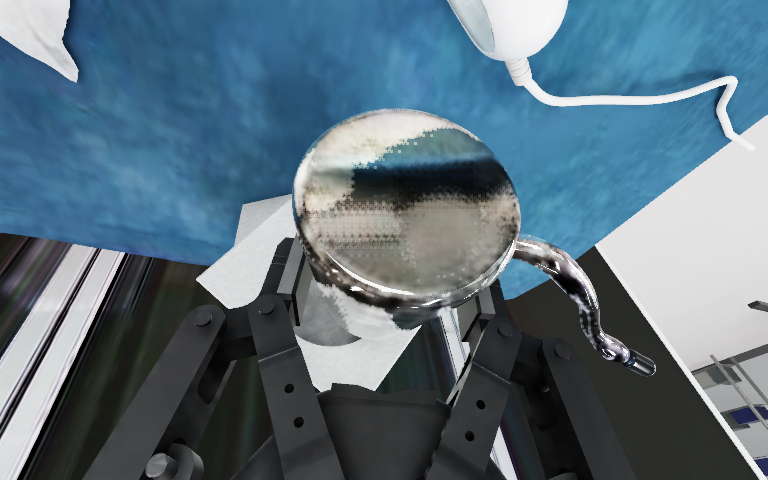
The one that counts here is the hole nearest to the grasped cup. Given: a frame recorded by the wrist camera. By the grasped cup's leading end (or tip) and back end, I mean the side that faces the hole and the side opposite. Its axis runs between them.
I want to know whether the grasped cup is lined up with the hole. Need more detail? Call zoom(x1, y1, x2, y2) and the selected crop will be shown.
zoom(280, 150, 600, 470)
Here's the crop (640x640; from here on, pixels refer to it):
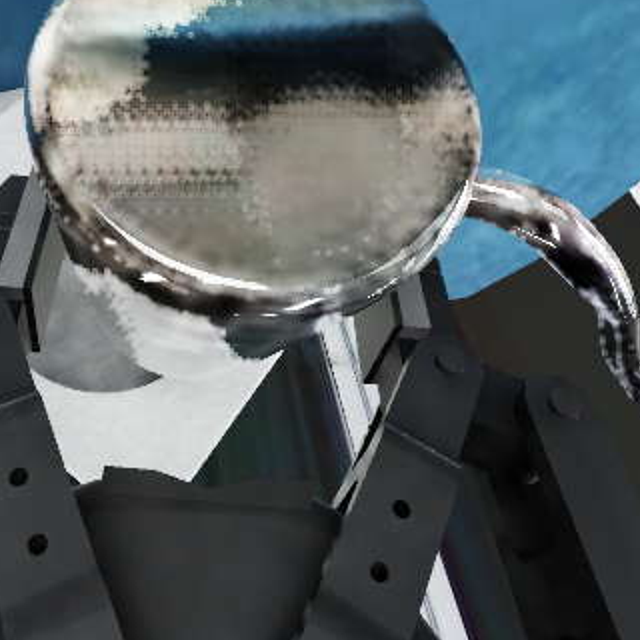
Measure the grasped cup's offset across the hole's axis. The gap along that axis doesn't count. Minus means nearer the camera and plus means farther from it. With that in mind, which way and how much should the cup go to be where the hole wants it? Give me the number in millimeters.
+1 mm
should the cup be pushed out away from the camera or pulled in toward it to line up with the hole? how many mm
pushed out away from the camera, 1 mm
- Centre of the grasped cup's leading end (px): (194, 269)
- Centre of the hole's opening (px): (109, 270)
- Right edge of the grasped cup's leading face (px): (300, 286)
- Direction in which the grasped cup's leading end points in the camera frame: [-0.13, 0.44, 0.89]
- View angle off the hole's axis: 18°
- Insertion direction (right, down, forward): [-0.13, 0.44, 0.89]
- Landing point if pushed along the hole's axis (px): (187, 288)
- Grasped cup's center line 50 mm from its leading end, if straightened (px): (223, 189)
